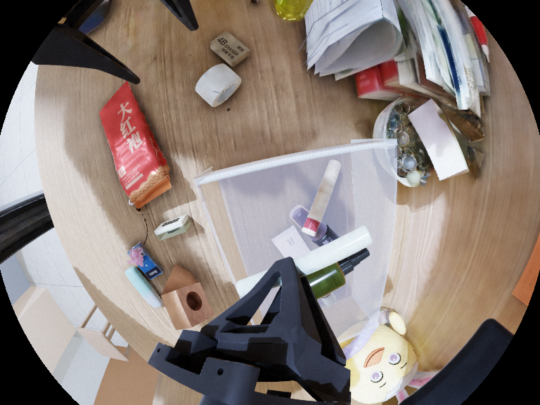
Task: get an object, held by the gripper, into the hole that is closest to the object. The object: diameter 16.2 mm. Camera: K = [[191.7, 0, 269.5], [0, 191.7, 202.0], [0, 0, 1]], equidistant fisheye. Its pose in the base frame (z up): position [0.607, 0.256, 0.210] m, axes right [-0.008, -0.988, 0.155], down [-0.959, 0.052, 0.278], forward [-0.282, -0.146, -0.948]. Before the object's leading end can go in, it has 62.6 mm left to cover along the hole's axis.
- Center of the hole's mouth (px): [194, 301]
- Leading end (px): [242, 288]
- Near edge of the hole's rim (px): [187, 303]
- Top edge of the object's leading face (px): [238, 280]
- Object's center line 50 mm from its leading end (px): [293, 270]
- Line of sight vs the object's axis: 53°
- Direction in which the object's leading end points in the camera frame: [-0.82, 0.48, 0.31]
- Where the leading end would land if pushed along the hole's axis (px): [195, 304]
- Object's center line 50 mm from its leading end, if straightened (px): [293, 268]

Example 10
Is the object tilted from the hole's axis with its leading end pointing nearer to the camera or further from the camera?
Further

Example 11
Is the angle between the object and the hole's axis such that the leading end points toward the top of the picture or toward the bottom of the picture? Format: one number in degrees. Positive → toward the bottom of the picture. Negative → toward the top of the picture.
-1

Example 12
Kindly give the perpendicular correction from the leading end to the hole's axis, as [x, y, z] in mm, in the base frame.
[2.9, 1.3, -2.2]

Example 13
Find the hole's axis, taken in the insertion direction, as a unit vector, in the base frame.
[-0.53, 0.82, -0.23]

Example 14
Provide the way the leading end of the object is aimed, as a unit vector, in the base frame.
[-0.54, 0.79, -0.29]
